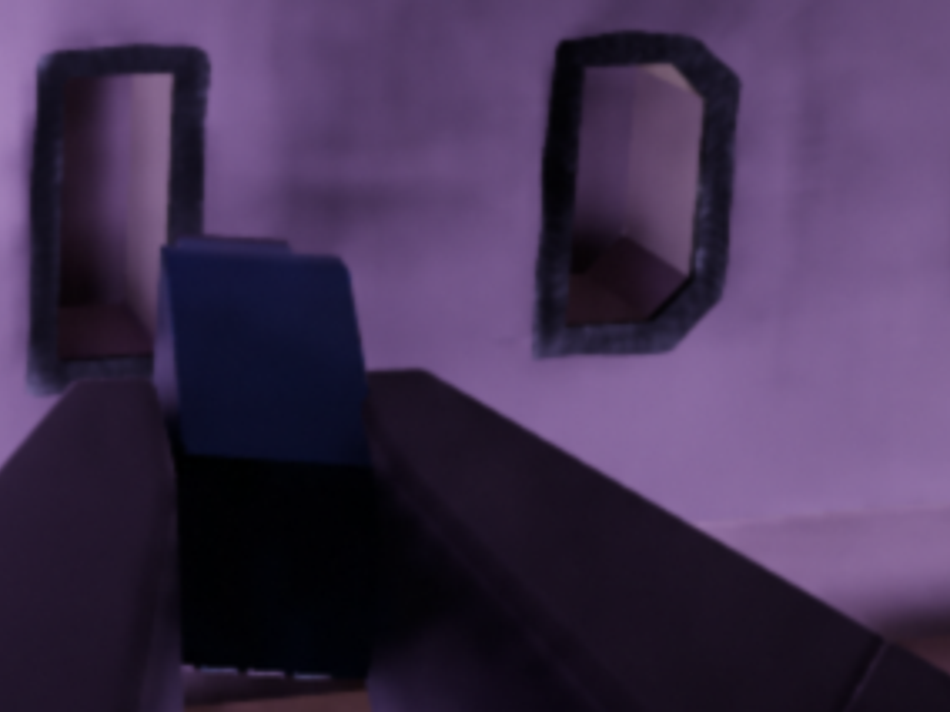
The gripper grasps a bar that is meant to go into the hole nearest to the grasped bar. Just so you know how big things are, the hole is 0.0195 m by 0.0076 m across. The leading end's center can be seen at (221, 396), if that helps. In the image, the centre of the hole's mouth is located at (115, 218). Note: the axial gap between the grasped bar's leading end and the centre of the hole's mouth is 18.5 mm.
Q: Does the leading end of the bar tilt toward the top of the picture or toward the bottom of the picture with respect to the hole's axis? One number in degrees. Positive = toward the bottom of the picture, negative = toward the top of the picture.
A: +7
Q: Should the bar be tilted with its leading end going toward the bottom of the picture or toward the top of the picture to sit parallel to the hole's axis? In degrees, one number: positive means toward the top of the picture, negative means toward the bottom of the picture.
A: +7
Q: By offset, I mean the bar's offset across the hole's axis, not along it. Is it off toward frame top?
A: No
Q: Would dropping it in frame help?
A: No
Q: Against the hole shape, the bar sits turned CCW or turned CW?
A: CW
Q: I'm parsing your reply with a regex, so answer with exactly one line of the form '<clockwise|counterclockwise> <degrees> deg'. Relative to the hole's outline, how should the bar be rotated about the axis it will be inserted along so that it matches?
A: counterclockwise 2 deg
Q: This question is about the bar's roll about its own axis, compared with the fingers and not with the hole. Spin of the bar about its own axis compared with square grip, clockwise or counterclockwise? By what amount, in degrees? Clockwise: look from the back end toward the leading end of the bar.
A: Clockwise, 6 degrees
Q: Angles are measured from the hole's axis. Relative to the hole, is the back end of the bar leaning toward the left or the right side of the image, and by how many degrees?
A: Toward the left side, 14 degrees
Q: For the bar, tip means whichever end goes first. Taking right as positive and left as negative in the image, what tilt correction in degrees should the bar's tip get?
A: -14°
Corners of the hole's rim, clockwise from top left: (63, 75), (177, 71), (166, 356), (55, 363)
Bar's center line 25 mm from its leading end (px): (274, 561)
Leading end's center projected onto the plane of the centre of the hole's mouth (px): (126, 280)
